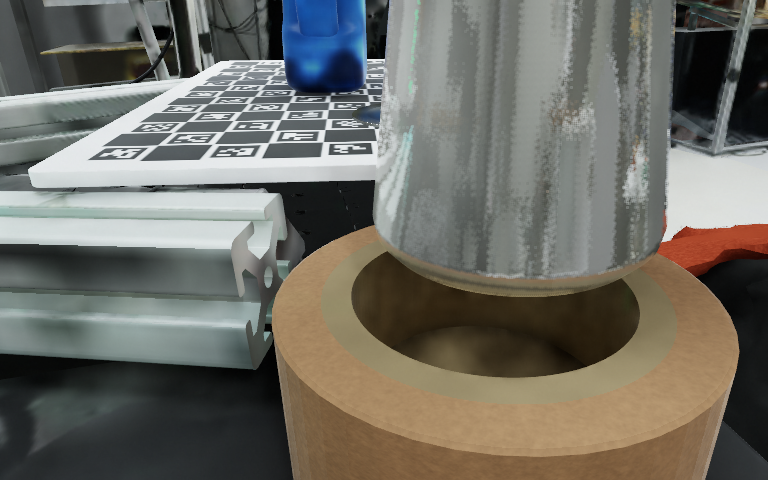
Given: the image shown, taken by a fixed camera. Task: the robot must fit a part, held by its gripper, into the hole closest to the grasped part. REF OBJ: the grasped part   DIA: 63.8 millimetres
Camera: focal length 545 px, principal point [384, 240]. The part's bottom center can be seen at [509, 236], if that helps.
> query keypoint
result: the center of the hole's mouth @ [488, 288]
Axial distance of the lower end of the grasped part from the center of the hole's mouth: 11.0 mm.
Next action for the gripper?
Shift the part 4.1 mm left and 6.1 mm toward the camera. Then slide it straight in.
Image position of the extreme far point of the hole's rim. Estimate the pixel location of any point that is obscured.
[493, 233]
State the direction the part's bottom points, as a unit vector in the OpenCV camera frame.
[0.06, 0.90, 0.43]
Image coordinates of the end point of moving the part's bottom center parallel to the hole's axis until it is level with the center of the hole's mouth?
[507, 277]
